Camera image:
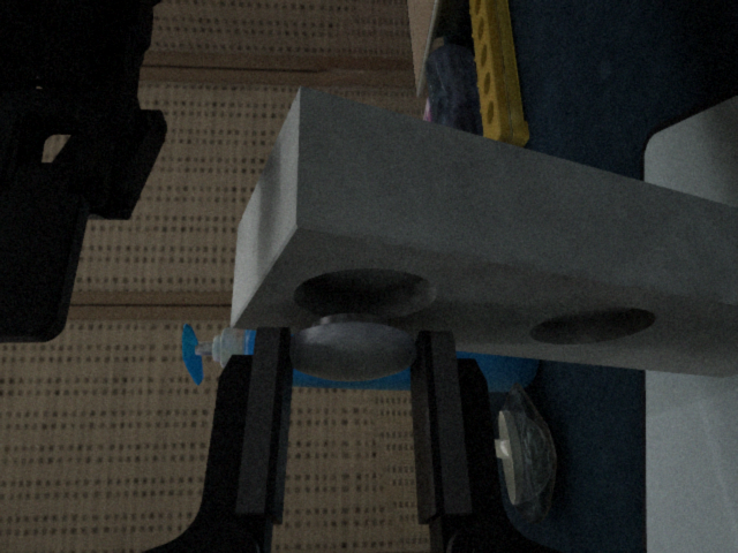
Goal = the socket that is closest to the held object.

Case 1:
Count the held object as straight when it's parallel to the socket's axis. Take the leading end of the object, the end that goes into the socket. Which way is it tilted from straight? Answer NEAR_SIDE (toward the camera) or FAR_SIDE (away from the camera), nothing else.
FAR_SIDE
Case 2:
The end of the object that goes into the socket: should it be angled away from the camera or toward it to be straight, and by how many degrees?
Toward the camera, 4°
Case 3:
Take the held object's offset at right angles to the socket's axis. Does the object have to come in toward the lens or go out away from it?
in
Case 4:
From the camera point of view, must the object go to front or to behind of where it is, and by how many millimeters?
To front, 14 mm
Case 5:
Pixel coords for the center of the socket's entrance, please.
(365, 297)
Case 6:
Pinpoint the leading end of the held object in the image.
(351, 329)
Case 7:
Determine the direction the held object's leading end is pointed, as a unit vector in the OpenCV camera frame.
[-0.02, -0.89, 0.46]
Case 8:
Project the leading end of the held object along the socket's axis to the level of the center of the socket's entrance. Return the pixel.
(351, 318)
